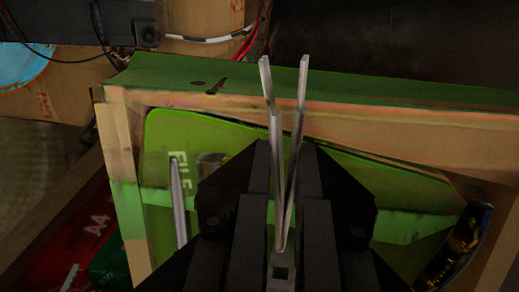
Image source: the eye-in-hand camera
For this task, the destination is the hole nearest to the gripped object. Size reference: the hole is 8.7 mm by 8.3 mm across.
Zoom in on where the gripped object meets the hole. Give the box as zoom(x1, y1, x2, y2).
zoom(210, 172, 330, 292)
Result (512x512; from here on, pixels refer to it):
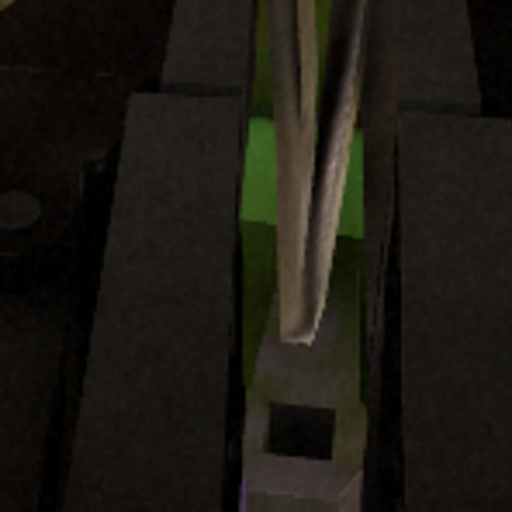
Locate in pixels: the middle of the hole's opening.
(299, 430)
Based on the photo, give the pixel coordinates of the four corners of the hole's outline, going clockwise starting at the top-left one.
(269, 401), (336, 409), (331, 461), (261, 453)
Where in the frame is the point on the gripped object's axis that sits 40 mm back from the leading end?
(315, 73)
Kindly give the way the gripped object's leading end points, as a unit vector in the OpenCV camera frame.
[0.00, 0.82, 0.57]
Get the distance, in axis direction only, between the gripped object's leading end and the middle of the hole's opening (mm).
19 mm
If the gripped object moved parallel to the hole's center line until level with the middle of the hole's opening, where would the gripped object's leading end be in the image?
(298, 440)
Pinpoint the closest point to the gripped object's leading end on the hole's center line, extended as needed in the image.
(303, 315)
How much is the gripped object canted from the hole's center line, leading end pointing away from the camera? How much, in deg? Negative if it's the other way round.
7.8
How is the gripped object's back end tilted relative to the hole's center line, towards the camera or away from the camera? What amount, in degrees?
Towards, 7.8°
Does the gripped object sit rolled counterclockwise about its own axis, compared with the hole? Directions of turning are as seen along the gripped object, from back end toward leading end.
No
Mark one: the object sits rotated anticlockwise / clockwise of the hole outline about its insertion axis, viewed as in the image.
clockwise
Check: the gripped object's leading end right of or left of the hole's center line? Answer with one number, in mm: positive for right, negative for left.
0
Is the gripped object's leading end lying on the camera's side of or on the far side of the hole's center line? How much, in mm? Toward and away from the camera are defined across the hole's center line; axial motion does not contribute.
Camera's side, 2 mm
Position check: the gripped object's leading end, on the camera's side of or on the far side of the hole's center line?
Camera's side
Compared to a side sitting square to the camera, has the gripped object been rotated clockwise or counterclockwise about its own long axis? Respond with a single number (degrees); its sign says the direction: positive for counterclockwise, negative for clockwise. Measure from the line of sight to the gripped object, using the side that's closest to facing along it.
-13.1
